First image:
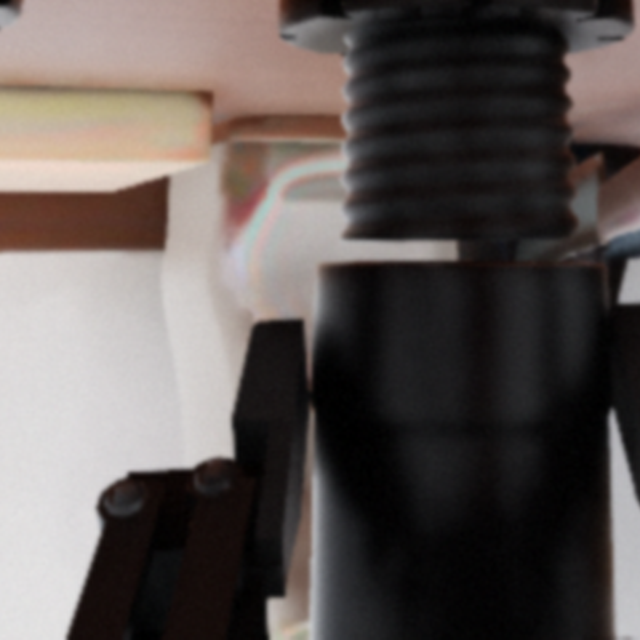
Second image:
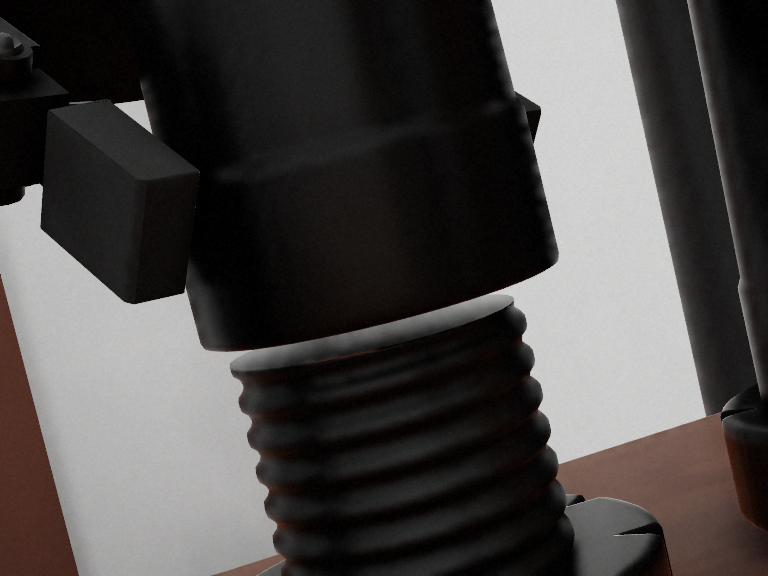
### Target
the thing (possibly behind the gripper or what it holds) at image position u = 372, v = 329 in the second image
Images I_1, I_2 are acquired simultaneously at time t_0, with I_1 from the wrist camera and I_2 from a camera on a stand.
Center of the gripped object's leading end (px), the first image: [460, 262]
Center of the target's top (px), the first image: [457, 240]
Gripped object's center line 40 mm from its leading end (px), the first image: [462, 579]
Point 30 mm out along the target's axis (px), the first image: [461, 472]
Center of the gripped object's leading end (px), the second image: [381, 302]
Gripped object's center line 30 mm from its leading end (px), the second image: [318, 52]
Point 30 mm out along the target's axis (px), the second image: [313, 81]
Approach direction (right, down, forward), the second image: [0.23, 0.97, 0.09]
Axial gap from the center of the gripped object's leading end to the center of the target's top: 3.0 mm
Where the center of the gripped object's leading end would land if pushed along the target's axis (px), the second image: [386, 327]
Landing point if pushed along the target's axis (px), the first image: [460, 240]

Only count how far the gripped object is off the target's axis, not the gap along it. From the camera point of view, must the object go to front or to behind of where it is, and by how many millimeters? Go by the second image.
To behind, 1.3 mm

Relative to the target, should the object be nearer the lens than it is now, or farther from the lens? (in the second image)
Farther

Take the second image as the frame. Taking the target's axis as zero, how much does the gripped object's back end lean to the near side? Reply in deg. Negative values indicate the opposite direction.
0.4

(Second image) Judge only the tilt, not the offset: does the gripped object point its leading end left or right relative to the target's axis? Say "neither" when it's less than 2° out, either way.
neither

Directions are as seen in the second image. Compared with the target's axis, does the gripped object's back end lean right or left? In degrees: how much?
Left, 0.8°
